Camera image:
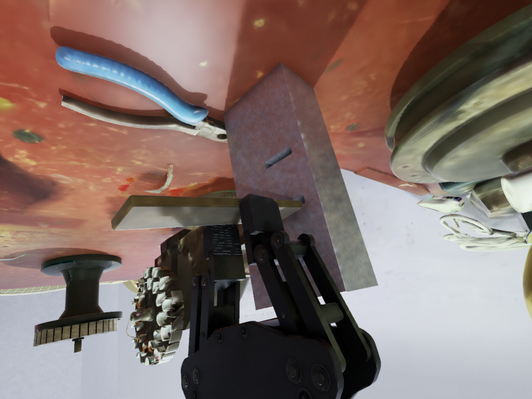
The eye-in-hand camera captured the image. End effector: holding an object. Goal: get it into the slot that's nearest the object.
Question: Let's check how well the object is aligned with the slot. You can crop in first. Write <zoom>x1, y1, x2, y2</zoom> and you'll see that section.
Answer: <zoom>150, 90, 360, 300</zoom>
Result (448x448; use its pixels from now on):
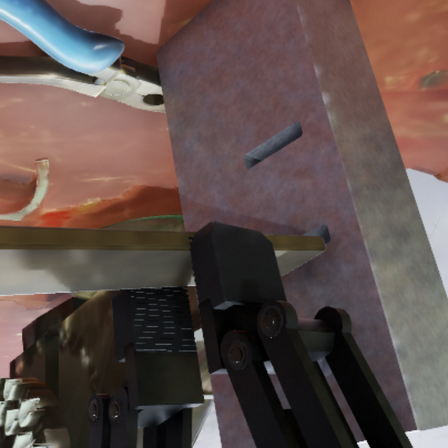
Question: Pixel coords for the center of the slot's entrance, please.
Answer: (296, 247)
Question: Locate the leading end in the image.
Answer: (297, 259)
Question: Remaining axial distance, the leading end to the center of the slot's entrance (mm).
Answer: 3.2 mm
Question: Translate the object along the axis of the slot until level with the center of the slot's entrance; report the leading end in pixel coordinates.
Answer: (304, 260)
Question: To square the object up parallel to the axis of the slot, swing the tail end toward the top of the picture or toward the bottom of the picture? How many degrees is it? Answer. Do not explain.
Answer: 7 degrees up
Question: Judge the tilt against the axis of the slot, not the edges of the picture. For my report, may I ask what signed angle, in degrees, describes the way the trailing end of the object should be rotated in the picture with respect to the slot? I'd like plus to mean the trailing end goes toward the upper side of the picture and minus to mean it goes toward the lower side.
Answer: +7°
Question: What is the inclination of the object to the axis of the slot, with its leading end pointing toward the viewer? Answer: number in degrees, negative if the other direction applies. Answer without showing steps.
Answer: +1
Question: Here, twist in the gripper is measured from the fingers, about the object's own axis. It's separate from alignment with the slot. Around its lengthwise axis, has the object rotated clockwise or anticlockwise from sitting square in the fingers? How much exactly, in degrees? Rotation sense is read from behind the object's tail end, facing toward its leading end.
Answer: 1 degree anticlockwise
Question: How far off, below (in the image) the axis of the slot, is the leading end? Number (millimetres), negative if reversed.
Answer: +3.3
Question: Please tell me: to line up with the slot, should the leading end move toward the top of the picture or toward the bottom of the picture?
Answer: Up
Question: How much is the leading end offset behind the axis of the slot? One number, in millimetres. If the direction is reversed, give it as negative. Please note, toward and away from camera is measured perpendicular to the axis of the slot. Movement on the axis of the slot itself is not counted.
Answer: -3.8
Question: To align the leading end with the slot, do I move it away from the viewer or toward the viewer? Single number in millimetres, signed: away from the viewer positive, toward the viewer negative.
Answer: +3.8
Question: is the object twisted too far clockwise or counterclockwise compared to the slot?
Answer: counterclockwise
